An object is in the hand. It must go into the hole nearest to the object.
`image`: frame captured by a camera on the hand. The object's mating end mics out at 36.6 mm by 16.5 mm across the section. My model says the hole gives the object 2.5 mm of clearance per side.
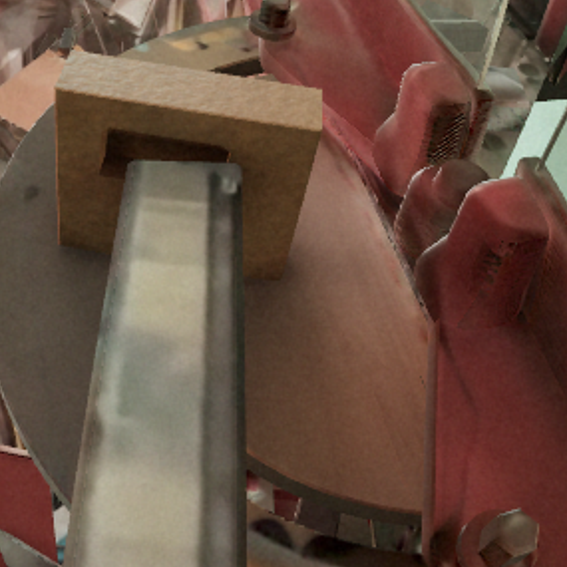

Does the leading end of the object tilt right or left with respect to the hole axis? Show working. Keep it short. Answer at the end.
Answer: Leading end at [182, 181]
50 mm back along its center line: [186, 300]
If it were straight, that would be at [157, 307]
The difference has a component of 26.5 px right
At about 3.73 px/mm, that's 26.5 / 3.73 = 7.1 mm
Its tail end leans asin(7.1 / 50) = 8° that way, so its leading end points left
Answer: left
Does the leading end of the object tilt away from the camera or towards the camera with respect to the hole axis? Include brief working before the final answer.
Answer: Leading end at [182, 181]
50 mm back along its center line: [186, 300]
If it were straight, that would be at [157, 307]
The difference has a component of 10.2 px towards the camera
At about 2.19 px/mm, that's 10.2 / 2.19 = 4.7 mm
Its tail end leans asin(4.7 / 50) = 5° that way, so its leading end points away from the camera
Answer: away
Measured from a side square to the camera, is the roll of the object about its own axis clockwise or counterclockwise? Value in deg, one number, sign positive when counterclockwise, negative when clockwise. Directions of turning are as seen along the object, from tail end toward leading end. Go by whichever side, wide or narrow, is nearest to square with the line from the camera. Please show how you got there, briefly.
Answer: Across its leading end, its midline runs from [126, 179] to [239, 183]
Square to the camera, that would run from [126, 182] to [239, 180]
So it's rolled about 4° clockwise
Answer: -4
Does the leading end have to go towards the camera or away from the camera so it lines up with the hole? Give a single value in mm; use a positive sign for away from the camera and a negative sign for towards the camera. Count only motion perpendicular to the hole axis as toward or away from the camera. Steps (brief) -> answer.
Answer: Leading end at [182, 181], hole at [162, 162]
Gap along the axis ≈ 5.4 mm
Pushed straight in, it lands at [185, 170]
Its miss has a component of 2.9 px away from the camera
Scale that way ≈ 2.26 px/mm
Offset = 2.9 / 2.26 = 1.3 mm
Answer: -1.3
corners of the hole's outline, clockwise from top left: [99, 126], [230, 147], [222, 195], [98, 175]
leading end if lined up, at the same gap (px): [160, 173]
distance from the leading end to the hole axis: 7.7 mm
